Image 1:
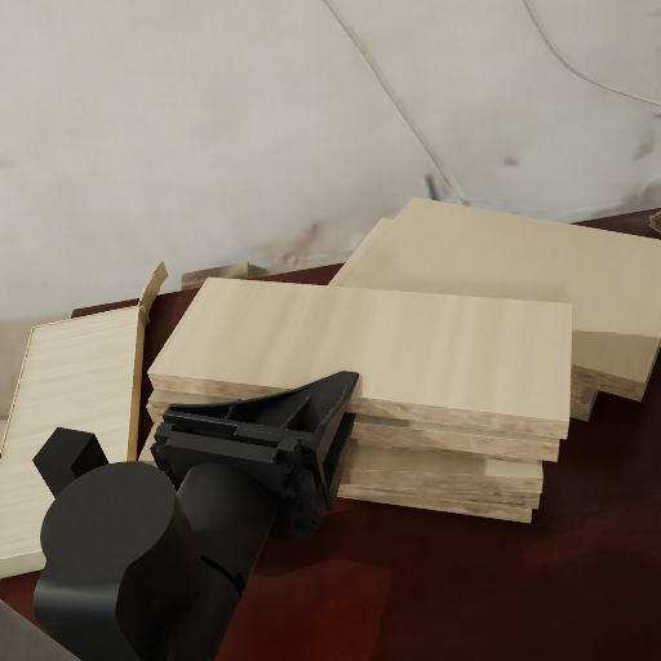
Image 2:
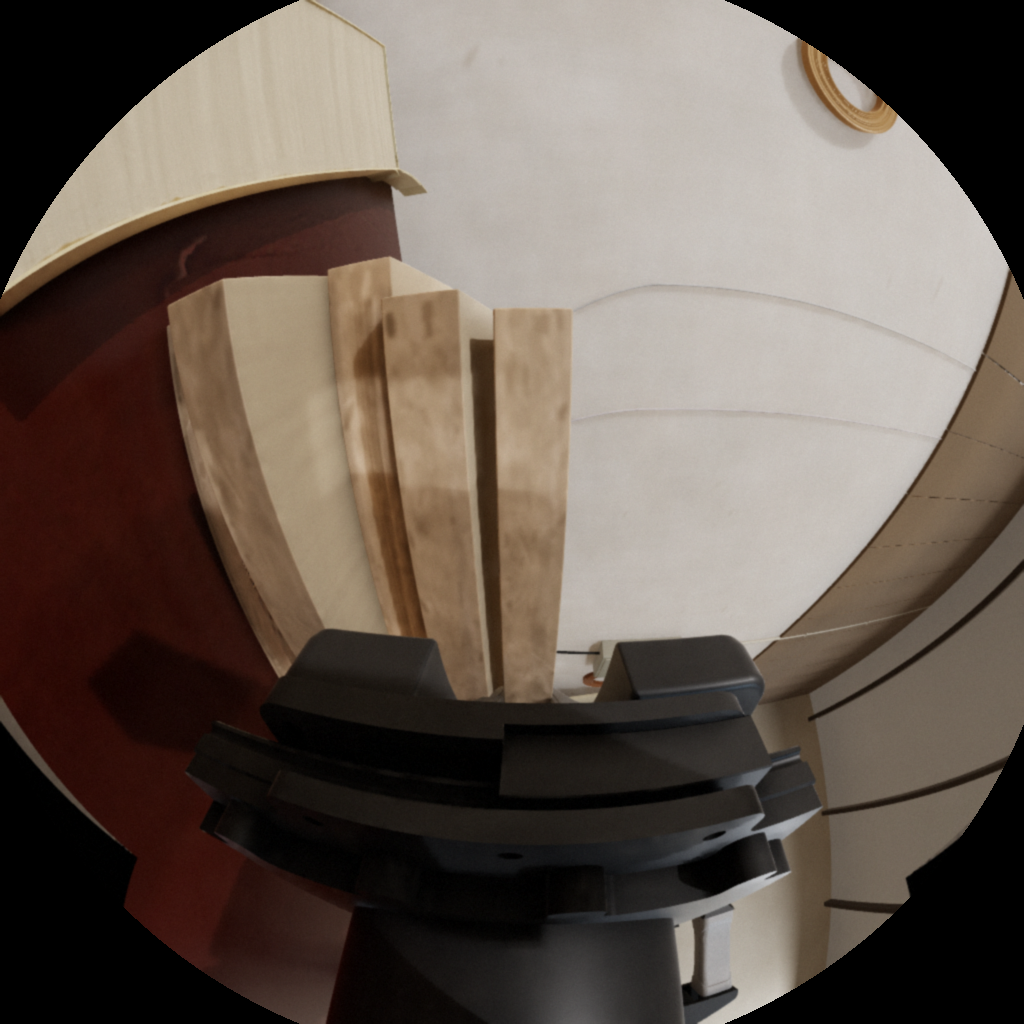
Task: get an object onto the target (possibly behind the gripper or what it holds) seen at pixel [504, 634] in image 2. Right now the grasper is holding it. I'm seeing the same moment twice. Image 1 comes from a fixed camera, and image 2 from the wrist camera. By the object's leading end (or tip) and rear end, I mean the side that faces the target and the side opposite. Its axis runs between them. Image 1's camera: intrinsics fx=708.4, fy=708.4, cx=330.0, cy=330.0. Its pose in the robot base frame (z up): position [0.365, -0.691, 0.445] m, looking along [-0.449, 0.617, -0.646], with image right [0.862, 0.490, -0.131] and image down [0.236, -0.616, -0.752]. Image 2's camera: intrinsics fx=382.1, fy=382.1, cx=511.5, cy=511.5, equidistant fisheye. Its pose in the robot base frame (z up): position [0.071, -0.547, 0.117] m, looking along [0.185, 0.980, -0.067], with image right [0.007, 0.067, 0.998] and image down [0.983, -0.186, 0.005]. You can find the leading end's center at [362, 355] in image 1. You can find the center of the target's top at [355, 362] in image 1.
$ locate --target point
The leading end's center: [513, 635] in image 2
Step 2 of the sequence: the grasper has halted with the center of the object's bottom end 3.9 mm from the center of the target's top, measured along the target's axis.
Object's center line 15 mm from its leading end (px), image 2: [544, 636]
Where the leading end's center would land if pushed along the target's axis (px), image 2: [505, 635]
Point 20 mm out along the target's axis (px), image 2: [546, 635]
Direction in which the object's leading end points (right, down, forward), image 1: [0.12, 0.75, 0.65]
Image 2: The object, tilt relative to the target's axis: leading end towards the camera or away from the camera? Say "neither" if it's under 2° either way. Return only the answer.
neither
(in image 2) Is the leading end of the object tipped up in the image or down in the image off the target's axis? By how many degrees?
Up, 0.6°
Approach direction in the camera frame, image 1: [0.13, 0.75, 0.65]
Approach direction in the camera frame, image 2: [-1.00, -0.01, 0.07]
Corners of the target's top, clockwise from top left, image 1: [205, 302], [563, 325], [560, 445], [146, 400]
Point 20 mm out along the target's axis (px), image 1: [352, 341]
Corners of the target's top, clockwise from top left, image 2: [458, 286], [504, 317], [516, 707], [506, 833]
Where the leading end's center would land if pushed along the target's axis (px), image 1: [363, 359]
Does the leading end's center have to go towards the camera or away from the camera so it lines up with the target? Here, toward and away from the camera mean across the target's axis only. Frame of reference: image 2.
Towards
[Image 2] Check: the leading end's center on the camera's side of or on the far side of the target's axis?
Far side
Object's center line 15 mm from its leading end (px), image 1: [360, 339]
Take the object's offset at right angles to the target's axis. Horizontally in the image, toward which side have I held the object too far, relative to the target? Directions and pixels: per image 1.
The right.
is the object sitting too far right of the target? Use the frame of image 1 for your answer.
yes
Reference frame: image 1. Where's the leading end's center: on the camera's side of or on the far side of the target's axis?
Far side
